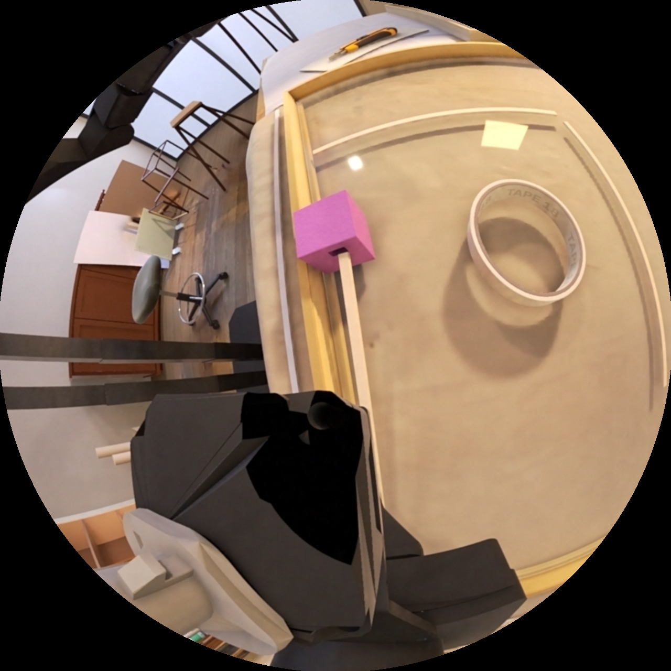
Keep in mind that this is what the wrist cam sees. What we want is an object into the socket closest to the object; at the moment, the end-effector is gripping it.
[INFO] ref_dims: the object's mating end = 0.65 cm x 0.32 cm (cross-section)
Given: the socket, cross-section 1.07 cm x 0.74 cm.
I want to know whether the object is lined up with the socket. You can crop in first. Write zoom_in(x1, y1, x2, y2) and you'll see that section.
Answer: zoom_in(300, 190, 400, 290)
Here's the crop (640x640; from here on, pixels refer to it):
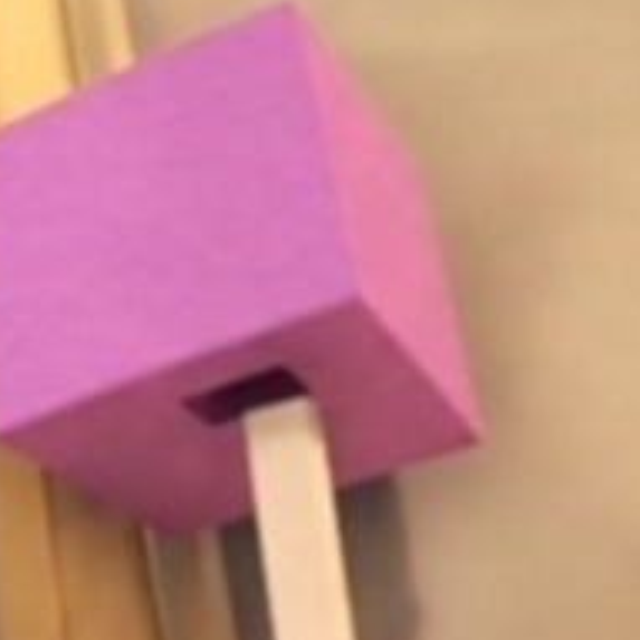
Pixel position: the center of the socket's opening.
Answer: (246, 397)
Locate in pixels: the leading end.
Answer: (280, 409)
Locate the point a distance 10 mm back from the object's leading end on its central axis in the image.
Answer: (300, 516)
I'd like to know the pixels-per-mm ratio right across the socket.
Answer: 11.0
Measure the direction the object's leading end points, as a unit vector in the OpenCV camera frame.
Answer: [-0.17, -0.99, 0.01]
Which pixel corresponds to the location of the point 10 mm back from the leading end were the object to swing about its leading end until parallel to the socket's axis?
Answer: (298, 512)
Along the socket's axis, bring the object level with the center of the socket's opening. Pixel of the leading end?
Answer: (272, 368)
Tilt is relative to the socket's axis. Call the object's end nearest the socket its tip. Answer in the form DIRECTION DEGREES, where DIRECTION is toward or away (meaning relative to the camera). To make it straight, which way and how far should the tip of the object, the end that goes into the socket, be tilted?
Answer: away 7
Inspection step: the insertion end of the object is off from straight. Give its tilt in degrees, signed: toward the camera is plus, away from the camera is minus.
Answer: 7°
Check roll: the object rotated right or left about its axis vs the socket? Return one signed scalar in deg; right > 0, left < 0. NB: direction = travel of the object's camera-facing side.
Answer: -1
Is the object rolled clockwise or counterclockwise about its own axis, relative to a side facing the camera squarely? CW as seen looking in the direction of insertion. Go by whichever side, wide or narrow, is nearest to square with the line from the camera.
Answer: Counterclockwise
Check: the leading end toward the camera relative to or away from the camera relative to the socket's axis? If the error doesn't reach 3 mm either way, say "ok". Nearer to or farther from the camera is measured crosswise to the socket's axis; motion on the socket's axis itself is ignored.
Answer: Toward
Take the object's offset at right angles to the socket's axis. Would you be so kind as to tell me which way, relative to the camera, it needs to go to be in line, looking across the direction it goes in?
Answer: Away from the camera
